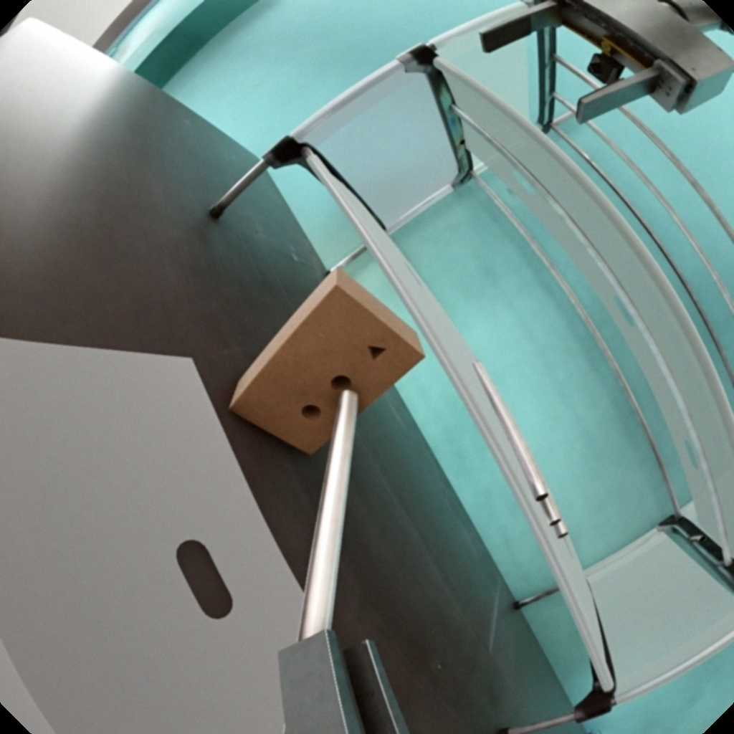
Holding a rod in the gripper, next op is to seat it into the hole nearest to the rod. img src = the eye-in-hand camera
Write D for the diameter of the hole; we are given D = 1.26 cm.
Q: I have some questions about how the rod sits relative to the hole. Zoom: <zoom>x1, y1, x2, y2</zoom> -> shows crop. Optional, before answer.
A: <zoom>280, 360, 380, 460</zoom>
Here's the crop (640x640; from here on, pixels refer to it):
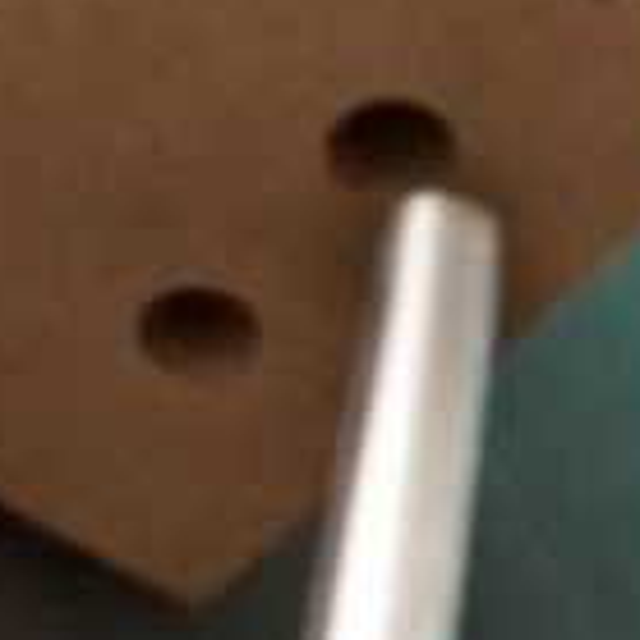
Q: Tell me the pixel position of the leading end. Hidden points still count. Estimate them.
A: [442, 241]
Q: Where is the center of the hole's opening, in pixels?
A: [391, 154]
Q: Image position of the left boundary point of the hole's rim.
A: [323, 155]
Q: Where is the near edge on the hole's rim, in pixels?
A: [390, 99]
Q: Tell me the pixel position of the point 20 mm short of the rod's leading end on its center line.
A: [418, 389]
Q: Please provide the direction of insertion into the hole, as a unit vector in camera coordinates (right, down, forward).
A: [-0.06, -0.57, 0.82]
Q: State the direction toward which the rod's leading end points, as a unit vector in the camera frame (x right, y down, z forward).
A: [0.06, -0.58, 0.81]
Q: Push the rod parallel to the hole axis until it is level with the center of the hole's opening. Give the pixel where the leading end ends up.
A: [441, 217]
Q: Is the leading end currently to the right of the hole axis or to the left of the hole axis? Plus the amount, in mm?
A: 5 mm right
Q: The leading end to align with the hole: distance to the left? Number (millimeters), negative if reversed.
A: 5
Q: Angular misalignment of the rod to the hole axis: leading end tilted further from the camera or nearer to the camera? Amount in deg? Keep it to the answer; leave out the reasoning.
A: 0.5° nearer
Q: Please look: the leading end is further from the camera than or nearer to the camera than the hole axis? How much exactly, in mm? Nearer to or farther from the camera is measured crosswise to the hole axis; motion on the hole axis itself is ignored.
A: 8 mm further
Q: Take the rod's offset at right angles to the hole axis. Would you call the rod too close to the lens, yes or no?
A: No
